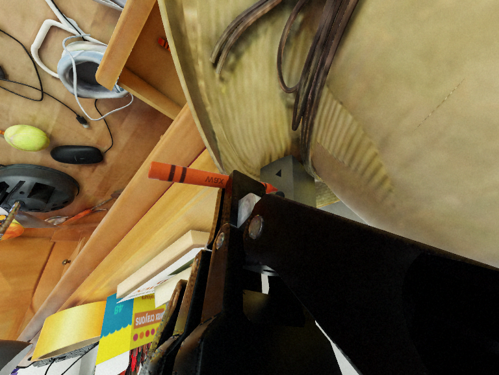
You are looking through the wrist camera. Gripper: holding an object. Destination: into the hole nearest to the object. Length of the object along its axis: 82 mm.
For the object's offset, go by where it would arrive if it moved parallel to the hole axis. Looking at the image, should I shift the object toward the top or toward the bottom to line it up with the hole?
Shift it toward the bottom of the image.

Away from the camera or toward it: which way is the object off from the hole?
toward

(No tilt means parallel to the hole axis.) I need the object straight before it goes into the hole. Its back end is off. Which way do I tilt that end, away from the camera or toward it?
Away from the camera.

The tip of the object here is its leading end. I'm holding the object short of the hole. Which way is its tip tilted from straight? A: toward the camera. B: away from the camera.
B

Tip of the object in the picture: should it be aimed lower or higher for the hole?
lower
